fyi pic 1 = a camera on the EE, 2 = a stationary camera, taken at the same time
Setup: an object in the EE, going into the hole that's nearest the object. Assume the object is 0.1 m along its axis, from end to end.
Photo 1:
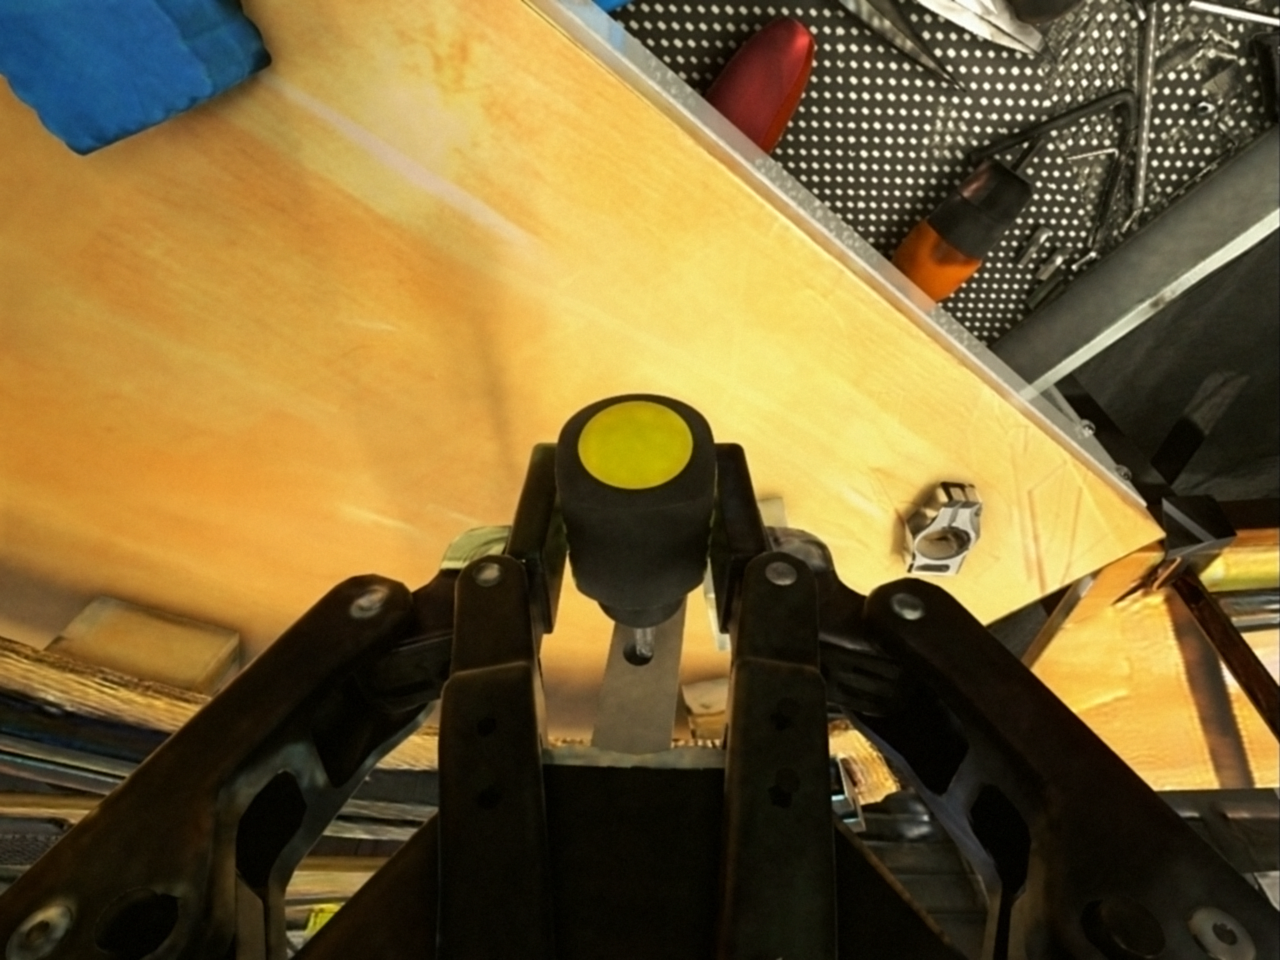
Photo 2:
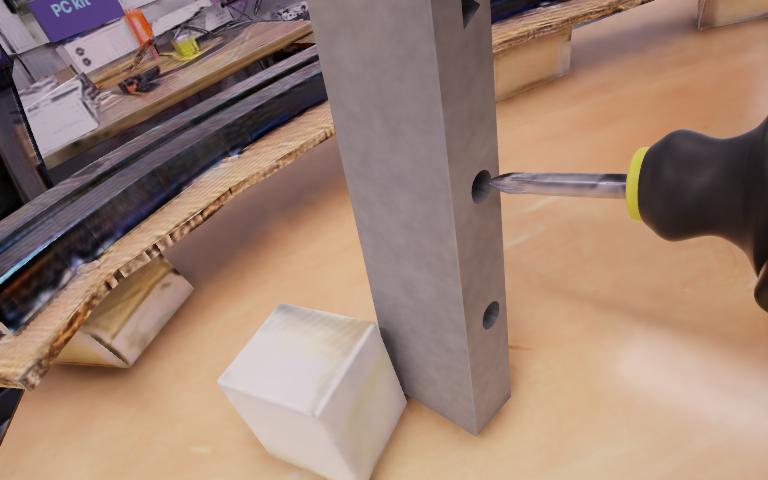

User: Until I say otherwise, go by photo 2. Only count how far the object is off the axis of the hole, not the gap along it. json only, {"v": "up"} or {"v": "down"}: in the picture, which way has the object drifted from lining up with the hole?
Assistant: {"v": "up"}
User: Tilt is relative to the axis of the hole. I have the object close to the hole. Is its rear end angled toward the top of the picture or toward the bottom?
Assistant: Top
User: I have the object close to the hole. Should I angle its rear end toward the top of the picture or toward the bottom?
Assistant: Bottom
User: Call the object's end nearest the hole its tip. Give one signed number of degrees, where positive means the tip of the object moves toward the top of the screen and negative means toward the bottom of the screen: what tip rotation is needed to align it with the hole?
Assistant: 8.3
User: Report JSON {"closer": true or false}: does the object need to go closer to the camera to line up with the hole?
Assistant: {"closer": false}
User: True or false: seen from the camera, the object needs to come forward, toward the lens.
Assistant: False
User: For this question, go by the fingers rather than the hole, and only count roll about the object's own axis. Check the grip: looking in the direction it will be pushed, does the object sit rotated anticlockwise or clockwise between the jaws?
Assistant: It sits rotated clockwise between the jaws.
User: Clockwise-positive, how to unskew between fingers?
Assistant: -8.2°
